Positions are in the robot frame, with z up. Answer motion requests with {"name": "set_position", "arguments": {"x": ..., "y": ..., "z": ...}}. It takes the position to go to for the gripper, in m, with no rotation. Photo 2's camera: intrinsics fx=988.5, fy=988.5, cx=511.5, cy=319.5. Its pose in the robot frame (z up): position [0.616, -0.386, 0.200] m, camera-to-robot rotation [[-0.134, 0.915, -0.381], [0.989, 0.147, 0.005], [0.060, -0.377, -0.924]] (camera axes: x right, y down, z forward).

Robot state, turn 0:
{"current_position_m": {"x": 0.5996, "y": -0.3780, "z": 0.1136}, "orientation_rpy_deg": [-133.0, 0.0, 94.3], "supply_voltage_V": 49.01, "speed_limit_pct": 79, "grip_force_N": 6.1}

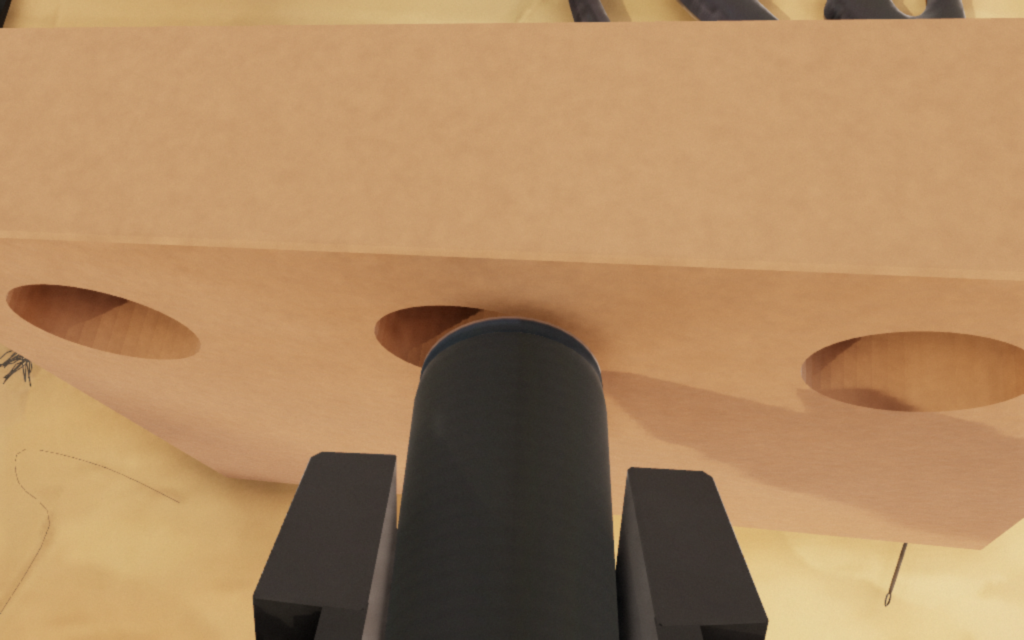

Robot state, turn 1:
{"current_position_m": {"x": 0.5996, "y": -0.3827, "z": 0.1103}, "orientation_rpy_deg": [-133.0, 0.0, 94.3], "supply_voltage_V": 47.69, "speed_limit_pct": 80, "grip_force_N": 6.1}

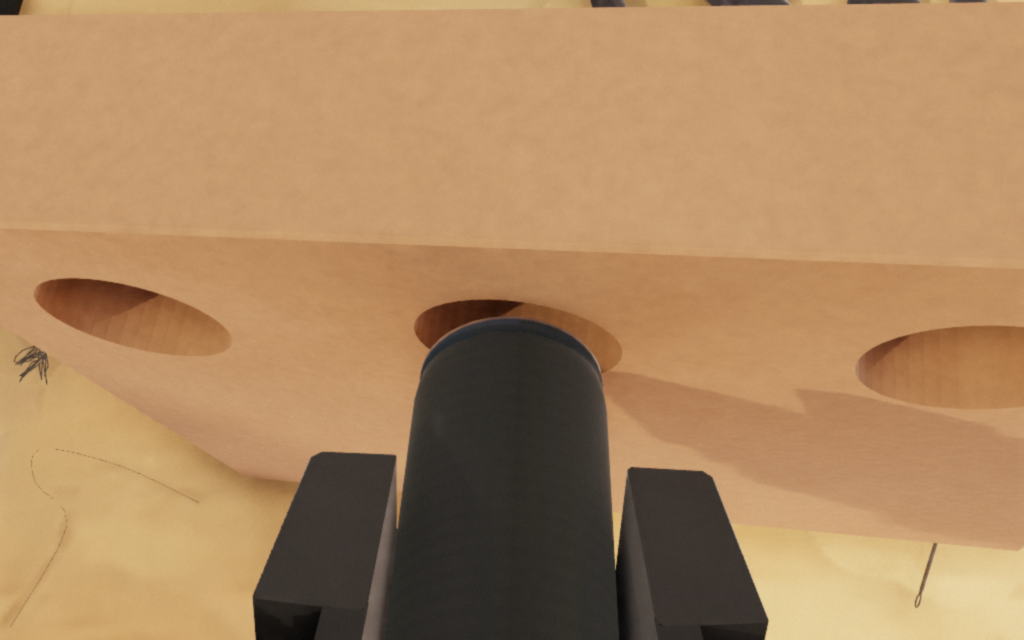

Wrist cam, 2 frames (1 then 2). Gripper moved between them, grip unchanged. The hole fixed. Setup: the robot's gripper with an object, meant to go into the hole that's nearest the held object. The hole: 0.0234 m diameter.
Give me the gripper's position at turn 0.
{"x": 0.5996, "y": -0.3780, "z": 0.1136}
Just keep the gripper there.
{"name": "set_position", "arguments": {"x": 0.5996, "y": -0.3827, "z": 0.1103}}
